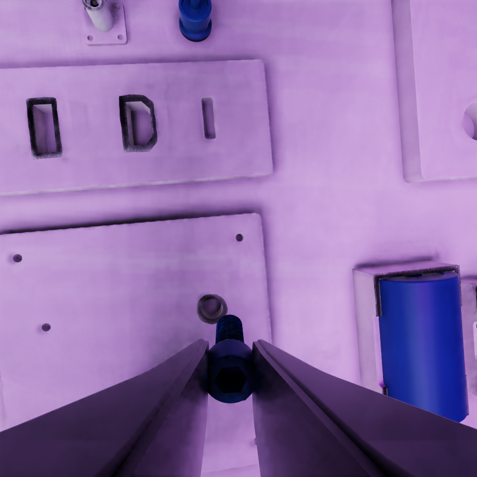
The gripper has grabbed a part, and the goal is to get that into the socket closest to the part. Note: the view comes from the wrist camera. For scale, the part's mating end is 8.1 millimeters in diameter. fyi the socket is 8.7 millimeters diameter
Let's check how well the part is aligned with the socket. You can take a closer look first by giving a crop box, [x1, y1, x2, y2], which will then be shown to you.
[170, 250, 330, 410]
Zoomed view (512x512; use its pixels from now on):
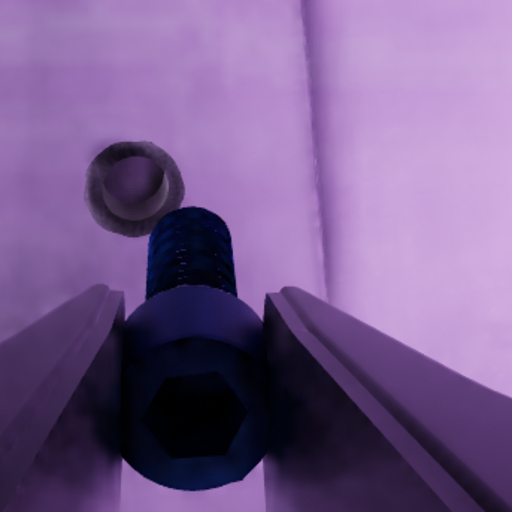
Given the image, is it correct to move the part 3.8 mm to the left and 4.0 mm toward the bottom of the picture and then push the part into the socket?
No. Swing the part's back end 4° to the right and 10° toward the top of the picture, pivoting on its leading end. Then make that move, and push it straight in.
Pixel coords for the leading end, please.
(190, 243)
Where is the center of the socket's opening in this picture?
(135, 189)
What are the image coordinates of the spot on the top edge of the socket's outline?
(135, 156)
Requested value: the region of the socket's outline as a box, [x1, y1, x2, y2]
[102, 156, 168, 221]
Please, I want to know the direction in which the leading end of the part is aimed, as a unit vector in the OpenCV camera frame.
[-0.04, -0.19, 0.98]
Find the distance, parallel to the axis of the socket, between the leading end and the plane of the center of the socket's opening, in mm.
Unclear from nearly end-on: probably 27 to 43 mm. A look from the side would help.
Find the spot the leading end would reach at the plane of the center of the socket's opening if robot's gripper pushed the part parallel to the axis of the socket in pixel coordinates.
(163, 158)
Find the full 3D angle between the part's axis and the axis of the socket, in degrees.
10°
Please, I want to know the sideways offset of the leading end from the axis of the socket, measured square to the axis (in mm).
5.5 mm
